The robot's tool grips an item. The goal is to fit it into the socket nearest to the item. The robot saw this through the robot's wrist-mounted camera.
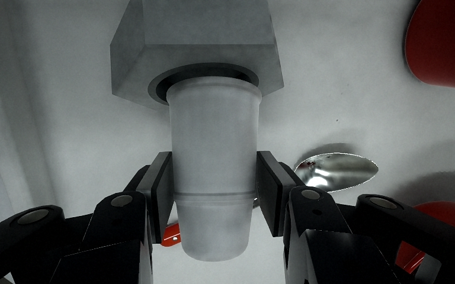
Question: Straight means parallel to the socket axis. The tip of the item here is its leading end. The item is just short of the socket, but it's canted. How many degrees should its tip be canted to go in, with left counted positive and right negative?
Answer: +6°

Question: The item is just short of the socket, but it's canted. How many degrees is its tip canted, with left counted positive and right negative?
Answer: -6°

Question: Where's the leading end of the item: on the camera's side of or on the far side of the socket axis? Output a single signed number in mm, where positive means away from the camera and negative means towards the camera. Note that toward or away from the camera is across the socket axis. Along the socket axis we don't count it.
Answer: 0.3

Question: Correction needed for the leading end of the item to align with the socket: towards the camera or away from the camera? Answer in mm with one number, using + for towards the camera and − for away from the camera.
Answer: 0.3
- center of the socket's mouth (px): [205, 91]
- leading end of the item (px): [214, 97]
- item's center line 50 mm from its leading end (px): [215, 201]
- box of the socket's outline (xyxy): [155, 67, 251, 106]
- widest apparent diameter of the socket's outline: 96 px
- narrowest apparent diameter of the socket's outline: 39 px
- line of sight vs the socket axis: 67 deg
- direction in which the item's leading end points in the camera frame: [-0.01, -0.99, 0.16]
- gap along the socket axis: 3.6 mm
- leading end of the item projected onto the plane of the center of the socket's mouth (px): [213, 90]
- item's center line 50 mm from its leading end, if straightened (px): [226, 200]
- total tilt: 6 deg
